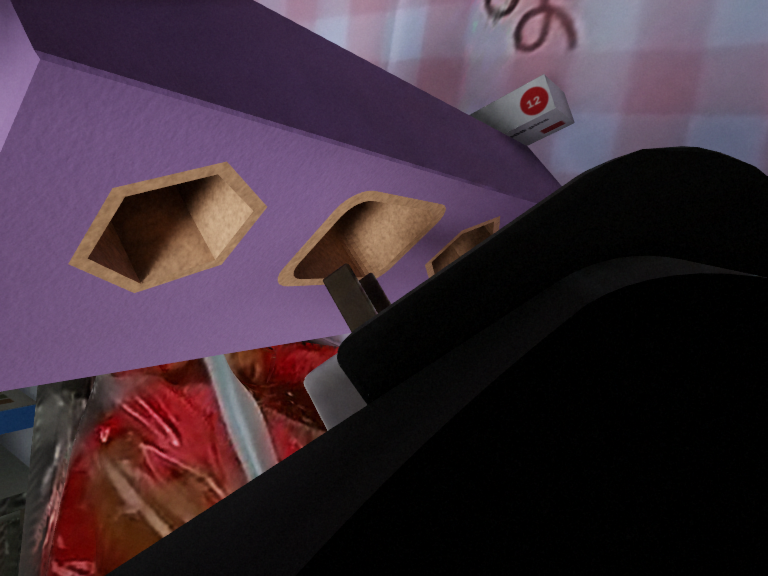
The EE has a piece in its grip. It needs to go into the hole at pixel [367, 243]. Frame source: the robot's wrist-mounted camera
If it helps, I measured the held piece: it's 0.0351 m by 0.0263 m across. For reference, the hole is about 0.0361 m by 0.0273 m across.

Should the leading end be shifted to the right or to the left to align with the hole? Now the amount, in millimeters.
7.4 mm right
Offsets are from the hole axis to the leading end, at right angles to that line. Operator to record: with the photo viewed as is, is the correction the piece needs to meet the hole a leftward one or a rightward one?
Rightward
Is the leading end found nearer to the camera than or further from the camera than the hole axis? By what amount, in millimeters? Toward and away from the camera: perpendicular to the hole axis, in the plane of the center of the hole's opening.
21.1 mm nearer
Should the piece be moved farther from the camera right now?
Yes
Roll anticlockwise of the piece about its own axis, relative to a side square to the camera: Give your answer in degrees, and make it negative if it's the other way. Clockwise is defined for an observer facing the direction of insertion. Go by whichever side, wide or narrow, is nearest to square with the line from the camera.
17
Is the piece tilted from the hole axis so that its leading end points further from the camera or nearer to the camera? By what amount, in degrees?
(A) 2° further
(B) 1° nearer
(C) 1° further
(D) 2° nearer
D
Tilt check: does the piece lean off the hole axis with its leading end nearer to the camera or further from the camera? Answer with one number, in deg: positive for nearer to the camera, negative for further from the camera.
2
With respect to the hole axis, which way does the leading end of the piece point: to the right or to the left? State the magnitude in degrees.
2° right
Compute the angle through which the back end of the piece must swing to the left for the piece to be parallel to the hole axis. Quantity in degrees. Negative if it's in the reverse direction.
-2
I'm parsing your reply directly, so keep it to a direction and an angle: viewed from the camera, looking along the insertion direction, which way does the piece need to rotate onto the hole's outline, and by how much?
counterclockwise 16°
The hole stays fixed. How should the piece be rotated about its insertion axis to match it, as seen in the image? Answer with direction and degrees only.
counterclockwise 16 degrees
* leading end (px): x=348, y=275
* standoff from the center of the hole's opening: 12.9 mm
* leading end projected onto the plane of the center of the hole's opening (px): x=317, y=227
